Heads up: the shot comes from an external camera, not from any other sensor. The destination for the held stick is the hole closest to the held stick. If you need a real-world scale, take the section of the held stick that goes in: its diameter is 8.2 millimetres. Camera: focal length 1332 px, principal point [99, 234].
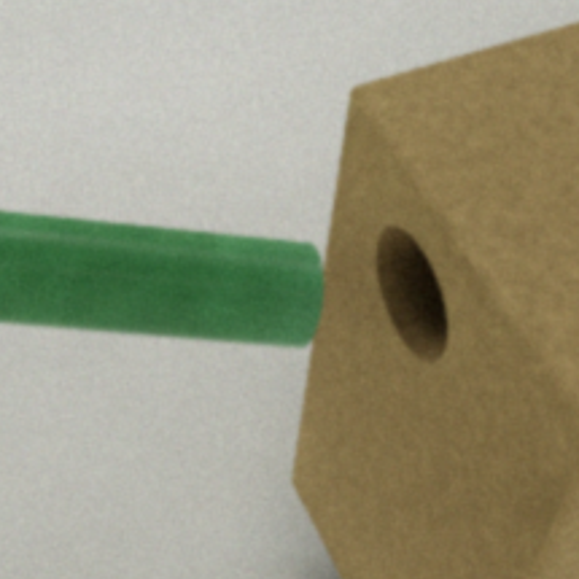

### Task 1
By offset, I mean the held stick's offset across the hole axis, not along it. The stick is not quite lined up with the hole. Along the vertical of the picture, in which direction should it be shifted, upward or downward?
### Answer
Downward
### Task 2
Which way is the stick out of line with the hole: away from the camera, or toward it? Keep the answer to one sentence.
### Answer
It is out of line toward the camera.
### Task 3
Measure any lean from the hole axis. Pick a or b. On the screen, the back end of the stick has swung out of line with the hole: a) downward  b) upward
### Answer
b
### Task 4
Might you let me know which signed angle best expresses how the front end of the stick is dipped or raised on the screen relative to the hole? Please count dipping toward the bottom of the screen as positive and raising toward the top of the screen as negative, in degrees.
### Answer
+21°
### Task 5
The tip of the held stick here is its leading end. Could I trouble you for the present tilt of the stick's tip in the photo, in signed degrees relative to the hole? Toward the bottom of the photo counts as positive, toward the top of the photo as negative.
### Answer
+21°
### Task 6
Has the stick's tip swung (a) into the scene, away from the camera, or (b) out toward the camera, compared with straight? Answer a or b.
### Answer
a
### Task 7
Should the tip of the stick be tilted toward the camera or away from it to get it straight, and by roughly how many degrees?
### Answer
Toward the camera, 4°
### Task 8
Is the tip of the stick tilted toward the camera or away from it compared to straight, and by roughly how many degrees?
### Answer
Away from the camera, 4°
